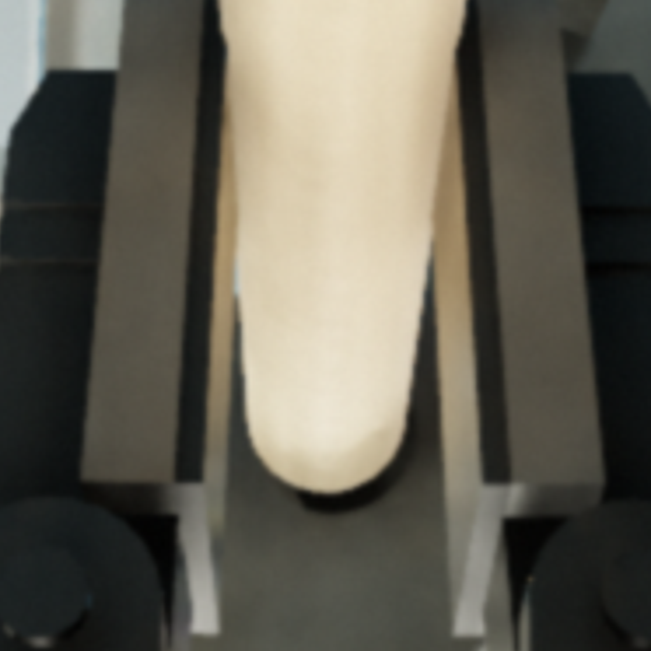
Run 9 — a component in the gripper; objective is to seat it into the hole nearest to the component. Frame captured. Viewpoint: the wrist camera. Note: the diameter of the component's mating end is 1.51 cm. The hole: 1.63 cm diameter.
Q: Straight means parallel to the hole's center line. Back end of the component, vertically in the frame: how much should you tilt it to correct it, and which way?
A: 6.6°, down

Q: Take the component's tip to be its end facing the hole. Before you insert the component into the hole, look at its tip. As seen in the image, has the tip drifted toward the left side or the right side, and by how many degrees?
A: The left side, 15.7 degrees

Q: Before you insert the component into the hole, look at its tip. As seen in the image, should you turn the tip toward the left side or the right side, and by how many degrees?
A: The right side, 15.7 degrees
